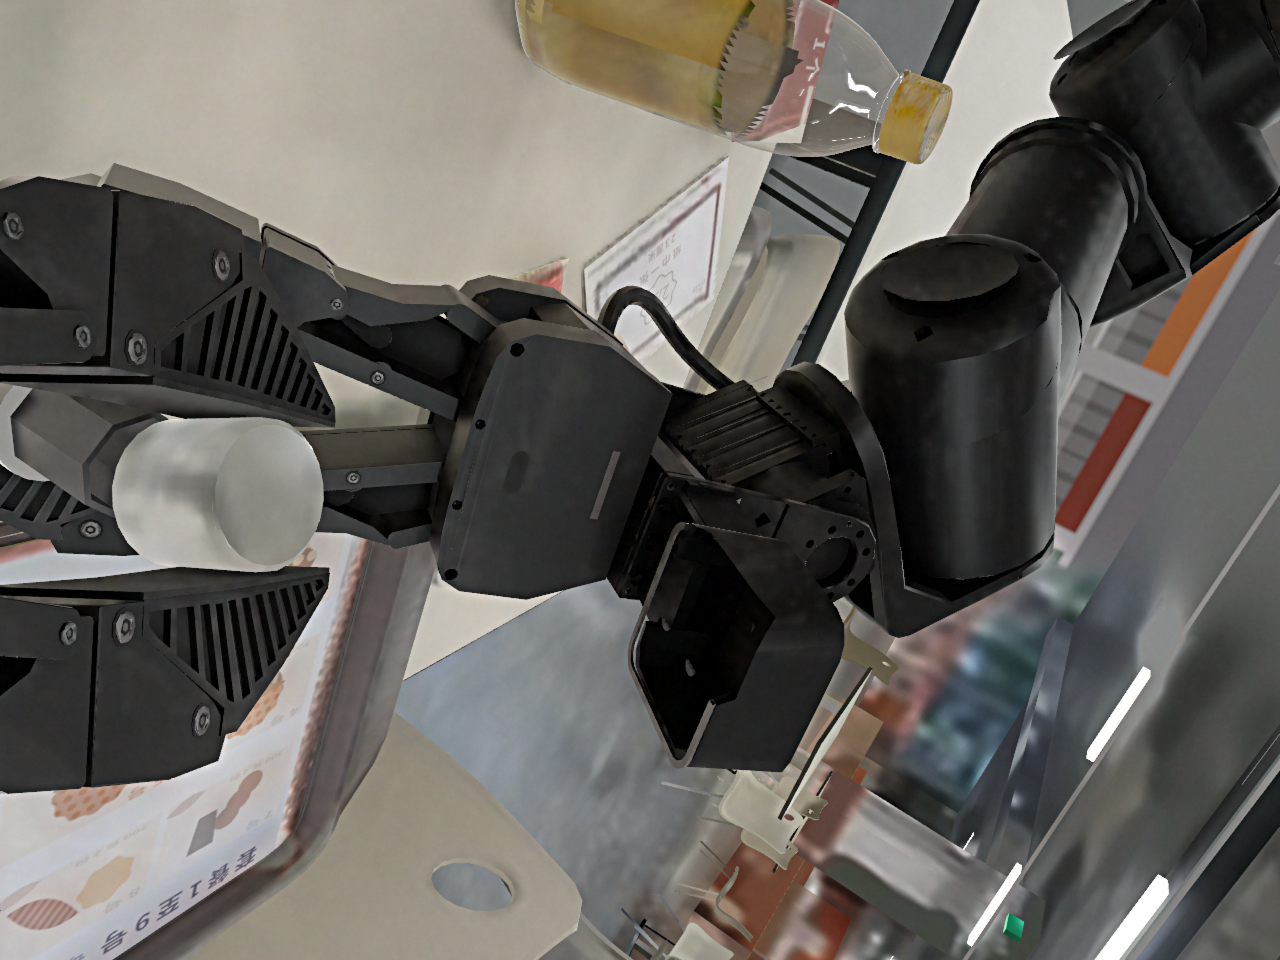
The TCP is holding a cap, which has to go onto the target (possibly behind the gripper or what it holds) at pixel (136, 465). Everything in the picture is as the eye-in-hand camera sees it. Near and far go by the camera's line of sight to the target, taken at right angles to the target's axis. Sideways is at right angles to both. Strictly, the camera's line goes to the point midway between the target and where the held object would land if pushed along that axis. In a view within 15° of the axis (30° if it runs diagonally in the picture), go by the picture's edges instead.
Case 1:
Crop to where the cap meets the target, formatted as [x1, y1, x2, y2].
[30, 330, 340, 640]
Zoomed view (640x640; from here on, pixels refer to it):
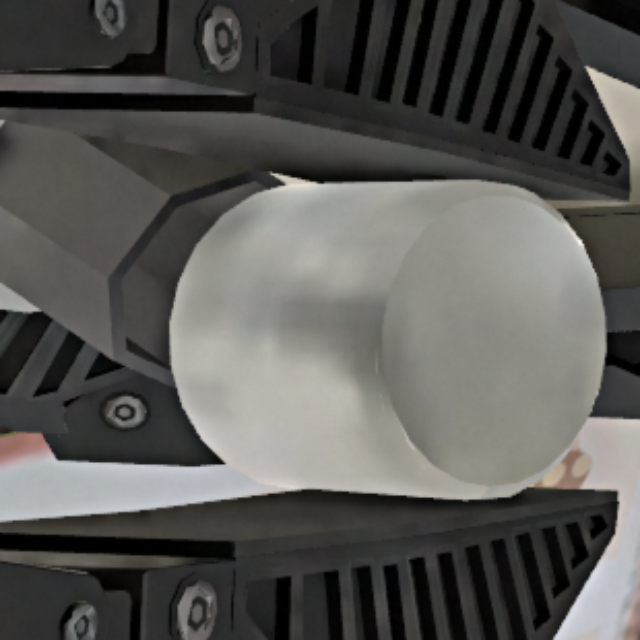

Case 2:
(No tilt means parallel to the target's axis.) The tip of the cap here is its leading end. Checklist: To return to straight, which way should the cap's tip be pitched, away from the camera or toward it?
The tip should be pitched 15° toward the camera.

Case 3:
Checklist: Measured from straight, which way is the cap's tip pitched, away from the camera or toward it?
The tip is pitched 15° away from the camera.

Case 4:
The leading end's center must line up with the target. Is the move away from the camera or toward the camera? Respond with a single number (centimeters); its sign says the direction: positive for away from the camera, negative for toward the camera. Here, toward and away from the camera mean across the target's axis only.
0.02

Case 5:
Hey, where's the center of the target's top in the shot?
[219, 280]

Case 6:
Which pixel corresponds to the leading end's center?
[309, 336]

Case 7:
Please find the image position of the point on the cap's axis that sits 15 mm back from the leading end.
[418, 338]

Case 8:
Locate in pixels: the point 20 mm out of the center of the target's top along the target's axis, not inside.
[354, 368]

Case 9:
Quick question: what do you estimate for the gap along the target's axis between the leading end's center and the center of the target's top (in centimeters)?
1.34

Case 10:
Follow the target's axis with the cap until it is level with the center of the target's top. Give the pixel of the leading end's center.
[220, 277]

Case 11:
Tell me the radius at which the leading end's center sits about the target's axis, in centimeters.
0.03
